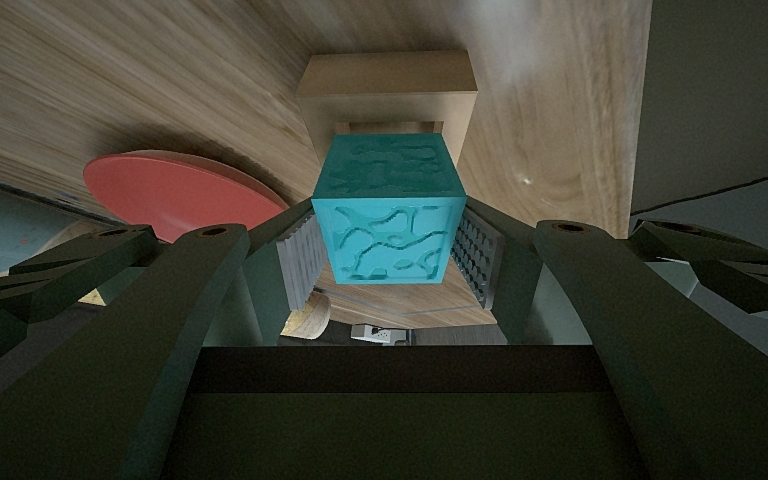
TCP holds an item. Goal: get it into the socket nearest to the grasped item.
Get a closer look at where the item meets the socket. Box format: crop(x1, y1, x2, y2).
crop(230, 100, 490, 360)
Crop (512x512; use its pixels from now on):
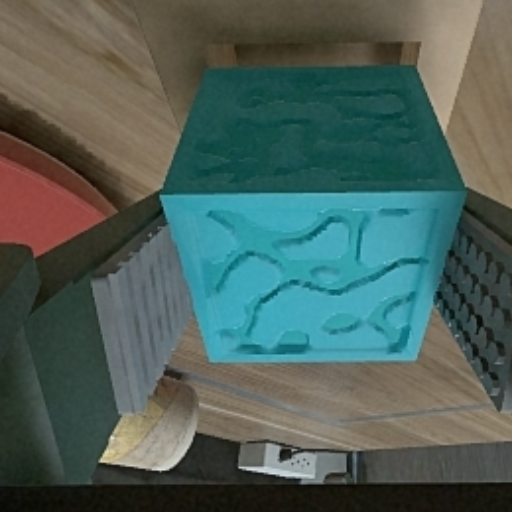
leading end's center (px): (310, 158)
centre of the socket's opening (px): (313, 128)
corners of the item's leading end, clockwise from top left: (205, 68), (415, 64), (389, 225), (232, 227)
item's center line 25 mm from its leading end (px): (311, 215)
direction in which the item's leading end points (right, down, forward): [0.00, -0.73, 0.68]
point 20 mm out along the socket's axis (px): (309, 181)
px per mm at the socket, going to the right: 3.4
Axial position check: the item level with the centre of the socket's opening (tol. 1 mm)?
no
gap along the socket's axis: 11.3 mm
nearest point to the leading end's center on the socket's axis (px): (311, 157)
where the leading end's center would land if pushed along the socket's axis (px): (312, 129)
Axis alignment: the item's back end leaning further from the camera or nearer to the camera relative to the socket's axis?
nearer
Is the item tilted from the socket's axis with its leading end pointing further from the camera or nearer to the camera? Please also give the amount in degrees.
further, 13.8°
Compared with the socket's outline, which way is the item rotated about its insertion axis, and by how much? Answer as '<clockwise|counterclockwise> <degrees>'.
clockwise 1.7
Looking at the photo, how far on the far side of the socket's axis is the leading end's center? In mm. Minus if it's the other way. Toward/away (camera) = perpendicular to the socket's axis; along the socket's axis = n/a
0.3
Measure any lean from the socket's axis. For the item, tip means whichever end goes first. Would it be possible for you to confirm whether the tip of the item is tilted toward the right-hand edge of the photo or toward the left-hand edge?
It is tilted toward the left-hand edge.
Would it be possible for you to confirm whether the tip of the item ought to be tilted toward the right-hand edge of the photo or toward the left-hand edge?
It ought to be tilted toward the right-hand edge.
